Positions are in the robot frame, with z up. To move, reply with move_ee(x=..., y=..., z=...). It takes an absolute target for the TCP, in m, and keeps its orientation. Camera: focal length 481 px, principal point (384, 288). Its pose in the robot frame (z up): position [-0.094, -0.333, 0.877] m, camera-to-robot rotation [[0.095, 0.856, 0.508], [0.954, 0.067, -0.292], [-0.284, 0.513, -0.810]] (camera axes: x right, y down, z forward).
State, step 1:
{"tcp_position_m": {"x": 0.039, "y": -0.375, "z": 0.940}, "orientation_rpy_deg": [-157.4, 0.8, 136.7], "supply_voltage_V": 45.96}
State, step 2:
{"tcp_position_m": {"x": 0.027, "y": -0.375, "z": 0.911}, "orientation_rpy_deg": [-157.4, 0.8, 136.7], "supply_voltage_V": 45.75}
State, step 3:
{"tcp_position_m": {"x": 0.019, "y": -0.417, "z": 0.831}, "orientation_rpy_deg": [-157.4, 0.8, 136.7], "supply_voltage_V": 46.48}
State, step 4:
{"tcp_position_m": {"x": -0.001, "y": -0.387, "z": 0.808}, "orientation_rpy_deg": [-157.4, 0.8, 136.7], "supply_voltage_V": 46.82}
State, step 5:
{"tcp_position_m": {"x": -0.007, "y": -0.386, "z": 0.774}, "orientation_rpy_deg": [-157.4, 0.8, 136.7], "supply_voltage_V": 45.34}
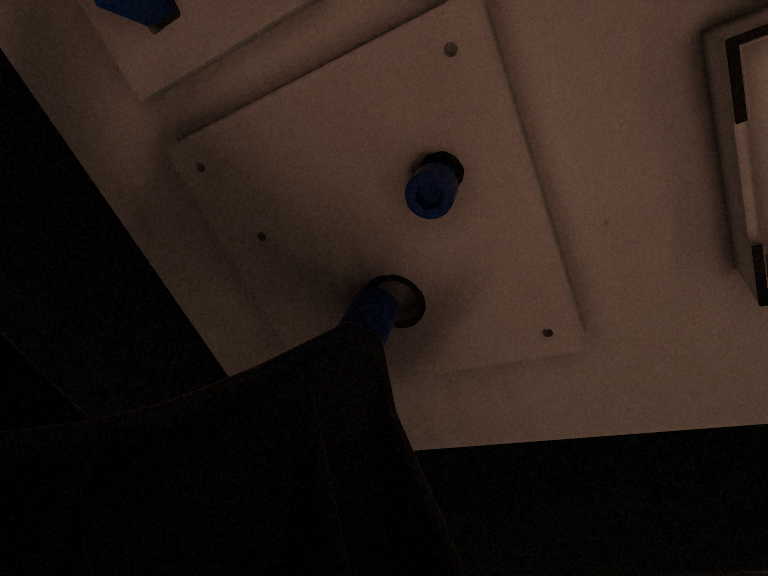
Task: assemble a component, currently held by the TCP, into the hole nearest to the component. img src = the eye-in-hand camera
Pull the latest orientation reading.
[-157.4, 0.8, 136.7]
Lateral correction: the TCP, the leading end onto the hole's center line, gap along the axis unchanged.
move_ee(x=-0.006, y=-0.381, z=0.774)
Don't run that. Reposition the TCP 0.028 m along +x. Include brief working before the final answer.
Now at {"x": -0.007, "y": -0.386, "z": 0.774}
Move by {"x": 0.028, "y": 0.000, "z": 0.000}
x: -0.007 + 0.028 = 0.021
y: -0.386 + 0.000 = -0.386
z: 0.774 + 0.000 = 0.774
Final answer: move_ee(x=0.021, y=-0.386, z=0.774)
